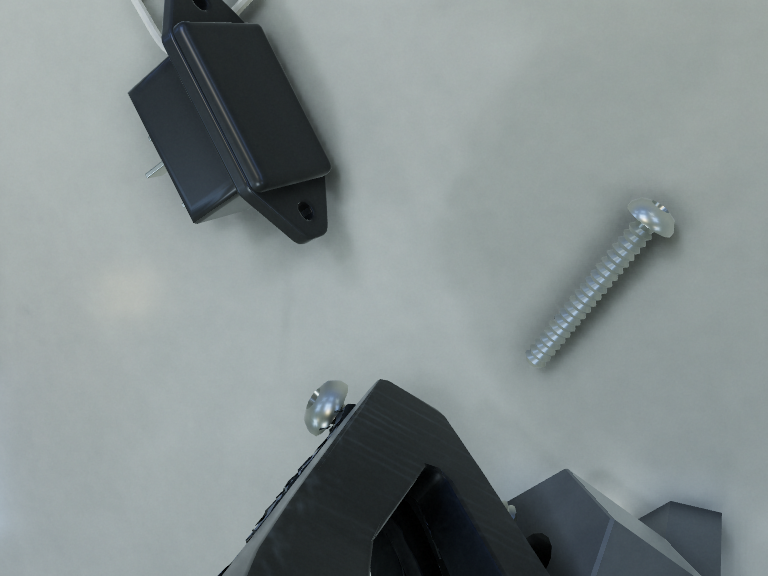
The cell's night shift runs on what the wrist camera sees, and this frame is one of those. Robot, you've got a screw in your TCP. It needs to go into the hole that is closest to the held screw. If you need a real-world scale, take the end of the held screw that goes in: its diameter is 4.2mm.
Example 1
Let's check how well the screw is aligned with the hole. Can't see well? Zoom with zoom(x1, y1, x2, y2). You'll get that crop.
zoom(450, 446, 580, 576)
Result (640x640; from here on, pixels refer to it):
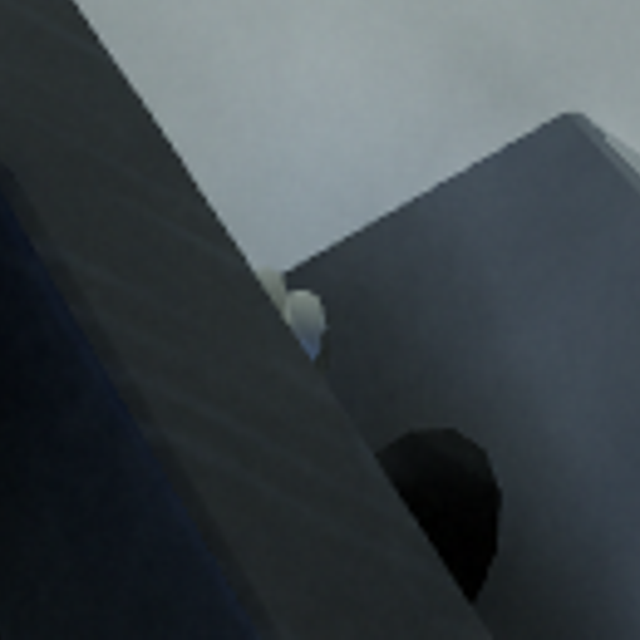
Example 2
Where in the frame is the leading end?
(302, 373)
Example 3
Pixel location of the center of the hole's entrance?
(398, 554)
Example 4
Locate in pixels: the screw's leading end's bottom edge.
(266, 438)
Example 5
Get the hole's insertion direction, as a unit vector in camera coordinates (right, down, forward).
[0.76, 0.57, 0.32]
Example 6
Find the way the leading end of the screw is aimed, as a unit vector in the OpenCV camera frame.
[0.80, 0.54, 0.24]
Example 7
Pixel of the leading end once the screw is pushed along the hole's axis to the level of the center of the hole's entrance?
(383, 427)
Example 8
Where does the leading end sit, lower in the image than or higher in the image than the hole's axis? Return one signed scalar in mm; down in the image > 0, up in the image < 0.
-2.7
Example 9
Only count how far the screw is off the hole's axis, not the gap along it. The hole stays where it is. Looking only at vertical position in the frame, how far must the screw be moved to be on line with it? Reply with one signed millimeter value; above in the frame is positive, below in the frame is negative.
-2.7 mm
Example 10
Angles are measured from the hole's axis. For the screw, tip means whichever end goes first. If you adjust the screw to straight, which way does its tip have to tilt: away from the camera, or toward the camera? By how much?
Away from the camera, 5 degrees
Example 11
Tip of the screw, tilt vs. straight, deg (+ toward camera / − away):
5°
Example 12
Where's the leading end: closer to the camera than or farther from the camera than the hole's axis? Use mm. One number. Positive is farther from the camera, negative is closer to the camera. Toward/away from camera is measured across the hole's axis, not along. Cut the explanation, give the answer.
3.5
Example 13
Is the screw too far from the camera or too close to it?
Too far from the camera, by 3.5 mm.
